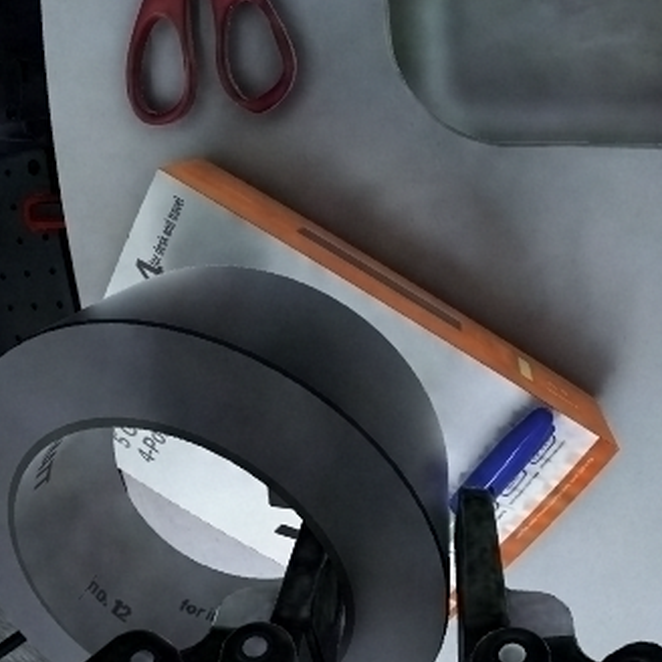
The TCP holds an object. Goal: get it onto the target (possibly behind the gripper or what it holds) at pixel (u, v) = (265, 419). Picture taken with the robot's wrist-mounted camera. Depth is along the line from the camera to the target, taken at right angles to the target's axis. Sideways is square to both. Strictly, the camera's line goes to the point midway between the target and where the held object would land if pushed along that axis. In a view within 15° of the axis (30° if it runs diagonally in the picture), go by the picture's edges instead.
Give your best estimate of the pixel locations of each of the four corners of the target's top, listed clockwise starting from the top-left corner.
(157, 166), (538, 396), (355, 602), (56, 428)
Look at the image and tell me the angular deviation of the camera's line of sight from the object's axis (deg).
36.1°
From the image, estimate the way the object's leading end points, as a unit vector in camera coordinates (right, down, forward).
[0.15, -0.28, 0.95]
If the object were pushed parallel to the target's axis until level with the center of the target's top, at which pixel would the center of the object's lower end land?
(282, 386)
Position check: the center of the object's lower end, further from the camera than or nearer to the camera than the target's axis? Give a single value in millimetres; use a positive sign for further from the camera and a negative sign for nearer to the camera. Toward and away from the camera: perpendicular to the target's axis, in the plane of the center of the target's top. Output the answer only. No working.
-16.0
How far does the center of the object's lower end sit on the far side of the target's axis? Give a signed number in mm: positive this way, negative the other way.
-16.0
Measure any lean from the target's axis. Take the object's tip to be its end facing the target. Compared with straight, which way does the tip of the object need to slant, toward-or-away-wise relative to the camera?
Toward the camera
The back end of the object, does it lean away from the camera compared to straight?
No
